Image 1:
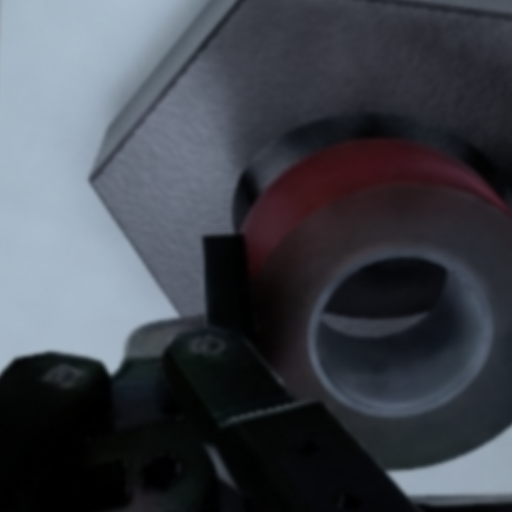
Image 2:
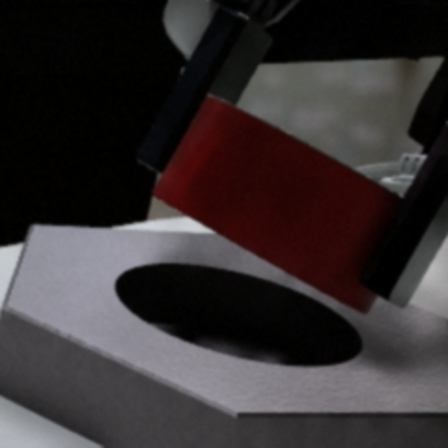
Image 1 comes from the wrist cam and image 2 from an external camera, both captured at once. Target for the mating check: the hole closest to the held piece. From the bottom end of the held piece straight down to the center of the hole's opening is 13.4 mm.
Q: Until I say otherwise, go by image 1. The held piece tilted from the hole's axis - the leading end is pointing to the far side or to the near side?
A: far side
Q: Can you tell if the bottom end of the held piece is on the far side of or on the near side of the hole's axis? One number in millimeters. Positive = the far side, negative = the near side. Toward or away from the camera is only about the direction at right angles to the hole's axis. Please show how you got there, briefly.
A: Image 1: leading end at (374, 271), hole at (370, 224)
Image 2: leading end at (257, 255), hole at (238, 312)
Let g be the gap along the axis, d the offset away from image 1's camera, and s the offset to the right in image 1
s ≈ 0.8 mm
In image 1 it looks 8.4 mm out along the axis: 0.67 g + 0.75 d = 8.4
In image 2 it looks 12.7 mm out along the axis: 0.94 g - 0.32 d - 0.09 s = 12.7
Solving: g = 13.3 mm, d = -0.7 mm
=> -0.7
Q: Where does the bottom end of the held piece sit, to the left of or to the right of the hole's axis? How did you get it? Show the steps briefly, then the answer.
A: Leading end at (374, 271), hole at (370, 224)
Gap along the axis ≈ 13.4 mm
Pushed straight in, it lands at (375, 222)
Its miss has a component of 4.4 px right
Scale that way ≈ 5.24 px/mm
Offset = 4.4 / 5.24 = 0.8 mm
=> right
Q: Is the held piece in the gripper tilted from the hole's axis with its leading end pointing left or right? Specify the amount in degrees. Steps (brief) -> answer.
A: Leading end at (374, 271)
20 mm back along its center line: (396, 321)
If it were straight, that would be at (373, 354)
The difference has a component of 21.9 px right
At about 6.14 px/mm, that's 21.9 / 6.14 = 3.6 mm
Its tail end leans asin(3.6 / 20) = 10° that way, so its leading end points left
=> left, 10 degrees
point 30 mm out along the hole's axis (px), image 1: (368, 342)
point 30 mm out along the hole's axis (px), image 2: (271, 180)
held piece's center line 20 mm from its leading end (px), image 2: (303, 172)
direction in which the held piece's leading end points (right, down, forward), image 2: [-0.49, 0.87, 0.03]
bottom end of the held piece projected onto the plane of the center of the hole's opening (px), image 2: (243, 312)
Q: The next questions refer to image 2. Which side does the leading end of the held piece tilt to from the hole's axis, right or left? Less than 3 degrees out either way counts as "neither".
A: left
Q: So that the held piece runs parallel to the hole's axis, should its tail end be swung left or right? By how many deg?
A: left, 15 degrees
